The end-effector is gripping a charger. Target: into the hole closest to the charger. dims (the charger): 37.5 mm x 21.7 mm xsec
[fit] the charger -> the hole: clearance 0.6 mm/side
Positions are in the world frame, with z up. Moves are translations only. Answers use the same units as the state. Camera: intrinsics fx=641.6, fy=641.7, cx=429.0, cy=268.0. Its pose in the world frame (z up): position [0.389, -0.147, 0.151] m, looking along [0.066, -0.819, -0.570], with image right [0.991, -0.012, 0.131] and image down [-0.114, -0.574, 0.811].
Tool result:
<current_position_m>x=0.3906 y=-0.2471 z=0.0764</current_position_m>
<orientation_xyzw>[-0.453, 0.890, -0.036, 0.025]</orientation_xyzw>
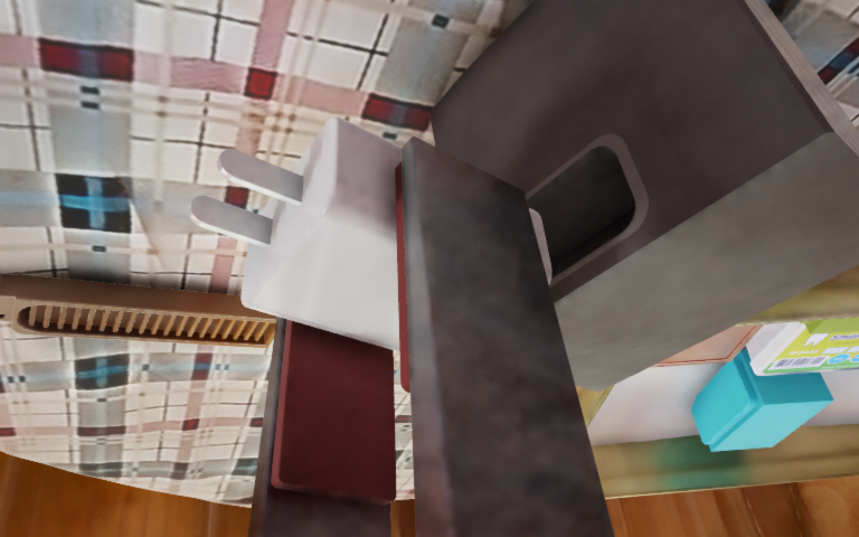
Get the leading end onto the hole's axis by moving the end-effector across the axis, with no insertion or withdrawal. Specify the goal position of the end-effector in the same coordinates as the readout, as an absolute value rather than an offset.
x=0.3989 y=-0.2374 z=0.0631

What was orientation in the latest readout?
[-0.453, 0.890, -0.036, 0.025]
